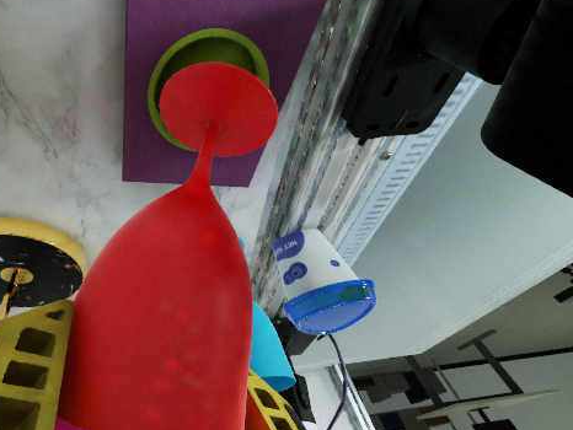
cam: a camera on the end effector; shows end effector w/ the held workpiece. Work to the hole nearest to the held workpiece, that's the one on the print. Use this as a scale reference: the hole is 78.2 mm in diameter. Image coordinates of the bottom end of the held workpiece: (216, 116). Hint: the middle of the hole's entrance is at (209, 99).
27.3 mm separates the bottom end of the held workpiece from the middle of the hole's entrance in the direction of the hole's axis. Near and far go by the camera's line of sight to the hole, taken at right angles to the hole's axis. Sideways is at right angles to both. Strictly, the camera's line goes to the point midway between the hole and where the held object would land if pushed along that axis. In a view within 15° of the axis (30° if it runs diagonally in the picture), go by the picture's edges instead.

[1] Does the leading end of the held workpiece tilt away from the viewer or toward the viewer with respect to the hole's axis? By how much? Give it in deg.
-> Toward, 7°
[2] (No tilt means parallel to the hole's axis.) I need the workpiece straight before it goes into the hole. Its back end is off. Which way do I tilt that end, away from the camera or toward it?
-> Toward the camera.
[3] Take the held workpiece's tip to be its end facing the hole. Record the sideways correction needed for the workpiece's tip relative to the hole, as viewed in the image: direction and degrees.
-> Left, 27°
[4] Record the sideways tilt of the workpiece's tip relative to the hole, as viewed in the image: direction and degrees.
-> Right, 27°
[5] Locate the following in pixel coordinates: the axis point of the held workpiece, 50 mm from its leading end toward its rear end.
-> (199, 179)
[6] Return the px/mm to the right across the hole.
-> 1.5
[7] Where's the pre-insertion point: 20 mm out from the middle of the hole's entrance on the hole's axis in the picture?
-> (214, 112)
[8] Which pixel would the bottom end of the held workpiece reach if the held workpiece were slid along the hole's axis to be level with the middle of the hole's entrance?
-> (208, 98)
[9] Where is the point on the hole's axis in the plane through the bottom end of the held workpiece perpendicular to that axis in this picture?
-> (216, 117)
